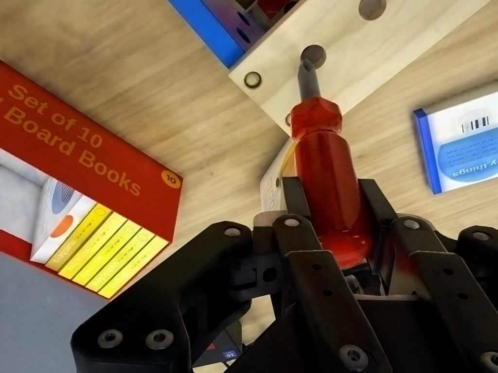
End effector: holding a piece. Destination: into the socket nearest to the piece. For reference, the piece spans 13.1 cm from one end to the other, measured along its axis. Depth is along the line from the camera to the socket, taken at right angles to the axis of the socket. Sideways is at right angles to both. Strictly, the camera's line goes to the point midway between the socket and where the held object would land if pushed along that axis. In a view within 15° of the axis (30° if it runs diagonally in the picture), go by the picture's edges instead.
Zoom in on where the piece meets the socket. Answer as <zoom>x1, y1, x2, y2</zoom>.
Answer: <zoom>240, 0, 340, 100</zoom>
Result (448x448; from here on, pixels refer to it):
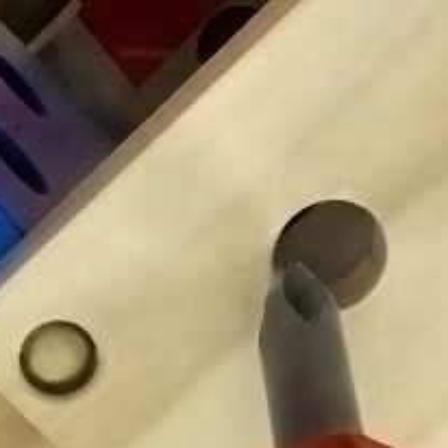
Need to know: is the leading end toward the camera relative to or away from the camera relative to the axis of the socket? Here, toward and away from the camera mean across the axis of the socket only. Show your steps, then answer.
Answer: Leading end at (289, 274), socket at (329, 257)
Gap along the axis ≈ 6.3 mm
Pushed straight in, it lands at (283, 256)
Its miss has a component of 20.1 px toward the camera
Scale that way ≈ 7.36 px/mm
Offset = 20.1 / 7.36 = 2.7 mm
Answer: toward
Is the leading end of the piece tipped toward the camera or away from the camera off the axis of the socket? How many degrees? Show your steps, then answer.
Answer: Leading end at (289, 274)
30 mm back along its center line: (313, 408)
If it were straight, that would be at (323, 371)
The difference has a component of 32.3 px away from the camera
At about 7.97 px/mm, that's 32.3 / 7.97 = 4.1 mm
Its rear end leans asin(4.1 / 30) = 8° that way, so its leading end points toward the camera
Answer: toward, 8°
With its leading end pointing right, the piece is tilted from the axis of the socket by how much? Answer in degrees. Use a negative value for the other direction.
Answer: 5
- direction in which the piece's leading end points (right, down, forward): [0.00, -0.72, 0.69]
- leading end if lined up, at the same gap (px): (337, 275)
